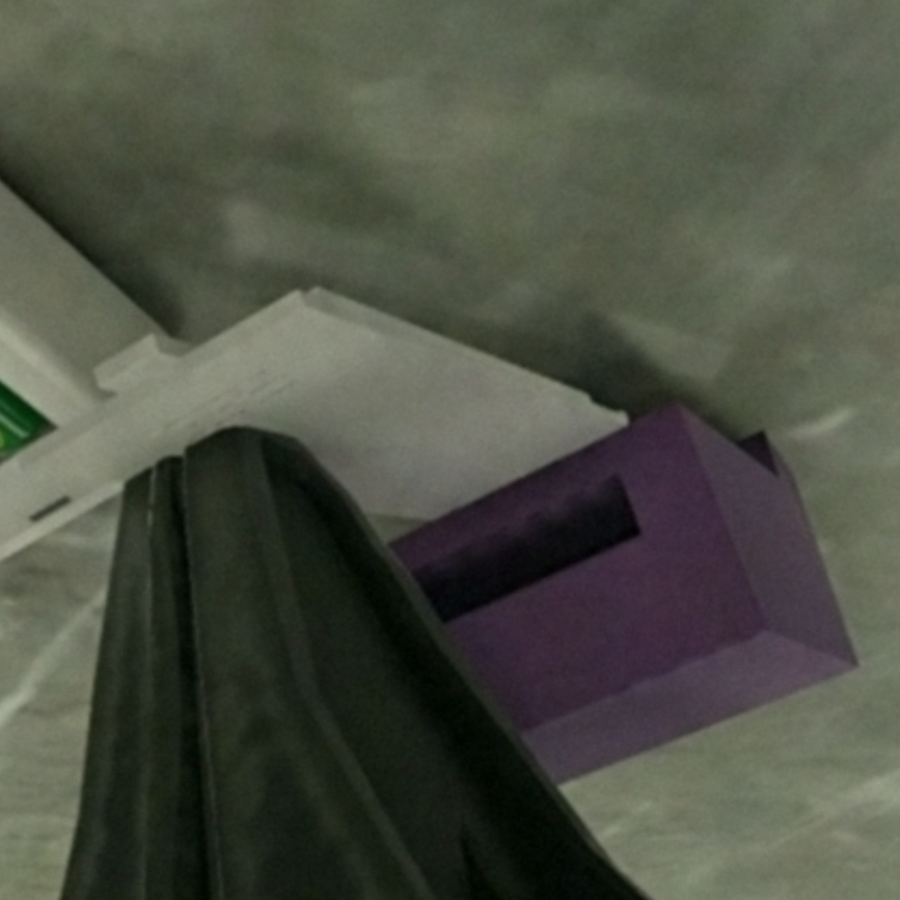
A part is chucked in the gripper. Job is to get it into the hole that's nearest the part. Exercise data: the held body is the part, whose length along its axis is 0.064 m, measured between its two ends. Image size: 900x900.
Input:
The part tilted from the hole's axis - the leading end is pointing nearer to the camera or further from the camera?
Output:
Further
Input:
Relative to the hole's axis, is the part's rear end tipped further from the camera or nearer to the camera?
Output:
Nearer
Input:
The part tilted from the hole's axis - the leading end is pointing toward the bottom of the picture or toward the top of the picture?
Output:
Up
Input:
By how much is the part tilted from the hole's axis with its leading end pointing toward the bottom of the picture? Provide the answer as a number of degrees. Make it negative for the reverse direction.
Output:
-6
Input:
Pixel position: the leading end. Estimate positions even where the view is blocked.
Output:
[528, 467]
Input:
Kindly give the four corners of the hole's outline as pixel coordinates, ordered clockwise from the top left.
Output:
[392, 580], [619, 472], [642, 534], [409, 640]
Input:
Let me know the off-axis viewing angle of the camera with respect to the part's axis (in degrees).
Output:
23 deg
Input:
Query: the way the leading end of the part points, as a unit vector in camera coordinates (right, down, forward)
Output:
[0.43, 0.13, 0.89]
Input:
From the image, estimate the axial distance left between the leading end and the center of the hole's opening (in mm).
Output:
1.7 mm
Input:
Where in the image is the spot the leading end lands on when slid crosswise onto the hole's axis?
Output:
[504, 555]
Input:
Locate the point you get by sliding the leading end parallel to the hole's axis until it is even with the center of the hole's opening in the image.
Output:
[536, 471]
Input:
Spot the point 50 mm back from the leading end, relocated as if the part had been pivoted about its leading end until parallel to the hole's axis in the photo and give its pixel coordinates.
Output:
[227, 317]
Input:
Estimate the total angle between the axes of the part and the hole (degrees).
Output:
8 deg
